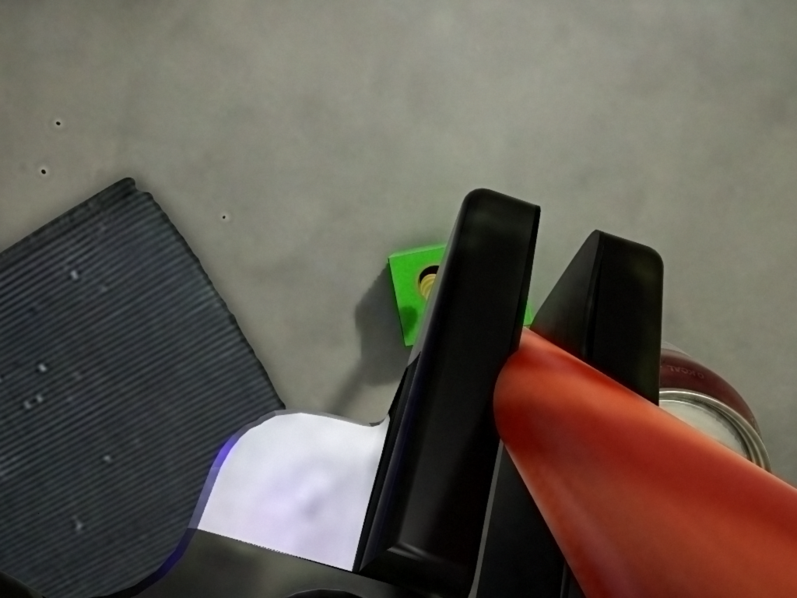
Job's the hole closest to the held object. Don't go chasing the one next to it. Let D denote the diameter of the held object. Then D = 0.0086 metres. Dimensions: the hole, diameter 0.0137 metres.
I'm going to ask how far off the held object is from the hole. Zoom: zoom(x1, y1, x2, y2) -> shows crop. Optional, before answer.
zoom(380, 220, 480, 320)
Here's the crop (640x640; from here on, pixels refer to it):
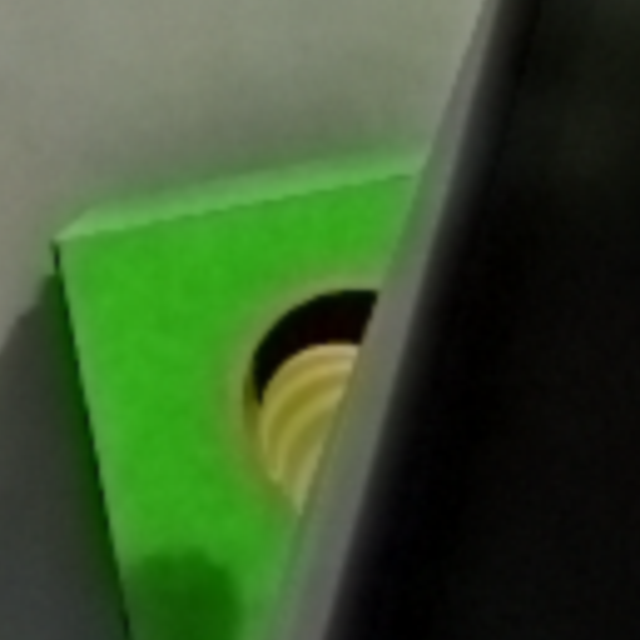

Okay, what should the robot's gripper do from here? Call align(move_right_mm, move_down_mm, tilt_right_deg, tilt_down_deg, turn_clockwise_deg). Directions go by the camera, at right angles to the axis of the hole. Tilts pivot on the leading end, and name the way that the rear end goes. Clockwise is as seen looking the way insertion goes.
align(0.8, 1.3, -4, 3, 0)
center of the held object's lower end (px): (336, 421)
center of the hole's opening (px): (355, 403)
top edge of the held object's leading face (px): (336, 342)
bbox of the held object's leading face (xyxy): [259, 343, 413, 498]
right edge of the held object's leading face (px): (414, 421)
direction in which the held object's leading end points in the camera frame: [0.00, -0.07, 1.00]

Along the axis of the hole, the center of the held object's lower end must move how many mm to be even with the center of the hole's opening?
Can't tell exactly when looking along the axis: roughly 15 to 41 mm. A side view would settle it.
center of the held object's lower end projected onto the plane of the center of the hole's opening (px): (342, 381)
